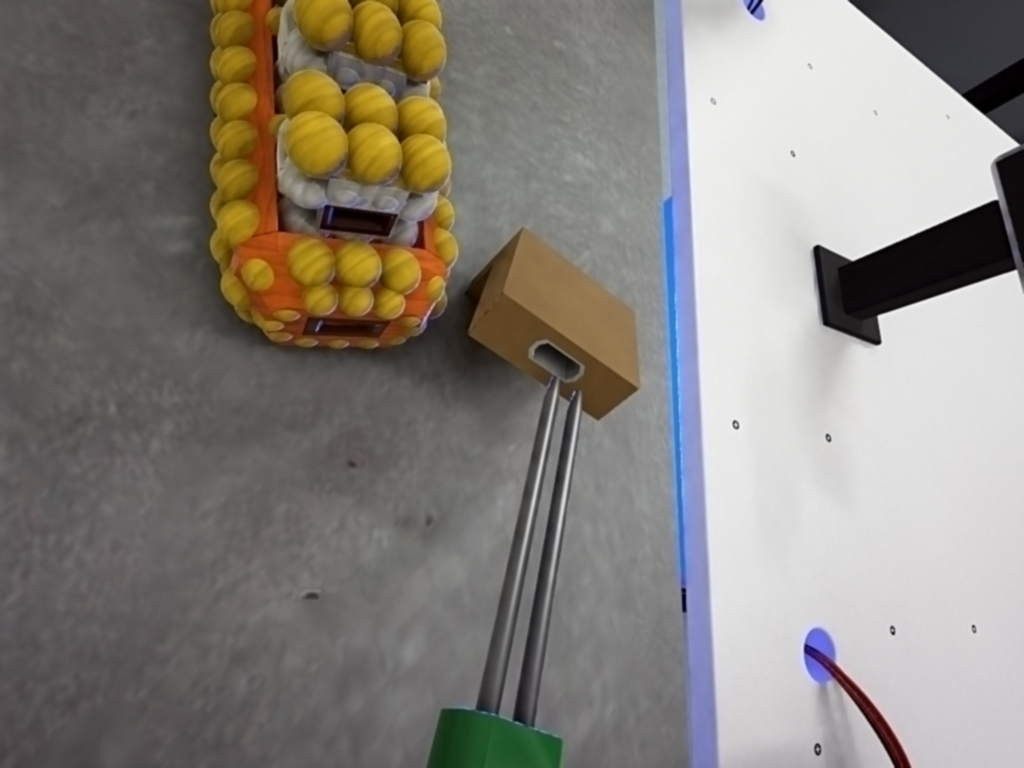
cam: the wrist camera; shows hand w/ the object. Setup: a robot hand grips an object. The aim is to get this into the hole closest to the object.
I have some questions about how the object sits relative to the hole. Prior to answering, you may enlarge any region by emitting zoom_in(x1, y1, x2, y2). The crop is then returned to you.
zoom_in(440, 250, 690, 500)
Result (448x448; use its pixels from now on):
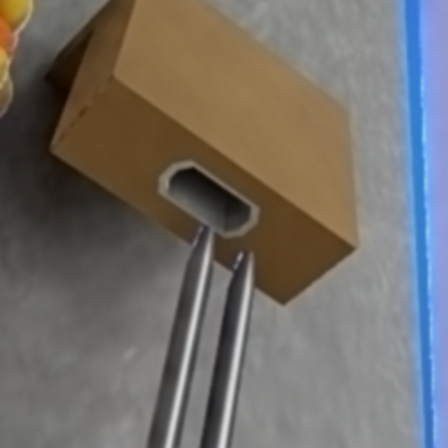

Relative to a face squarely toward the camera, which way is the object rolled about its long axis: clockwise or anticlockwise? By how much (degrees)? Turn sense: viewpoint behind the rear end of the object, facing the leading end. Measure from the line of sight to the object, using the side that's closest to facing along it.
clockwise, 31°

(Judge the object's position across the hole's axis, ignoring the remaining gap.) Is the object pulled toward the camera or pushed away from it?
pulled

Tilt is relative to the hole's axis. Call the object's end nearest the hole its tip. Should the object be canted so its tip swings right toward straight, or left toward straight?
Left

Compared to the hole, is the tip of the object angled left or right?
Right.

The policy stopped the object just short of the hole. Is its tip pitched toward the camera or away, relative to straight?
Its tip is pitched toward the camera.

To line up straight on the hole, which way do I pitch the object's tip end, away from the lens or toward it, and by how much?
Away from the lens, 9°
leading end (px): (228, 240)
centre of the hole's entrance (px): (208, 200)
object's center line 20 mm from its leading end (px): (208, 344)
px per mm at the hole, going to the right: 5.9
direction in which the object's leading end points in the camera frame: [0.21, -0.74, 0.64]
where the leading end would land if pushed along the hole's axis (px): (232, 192)
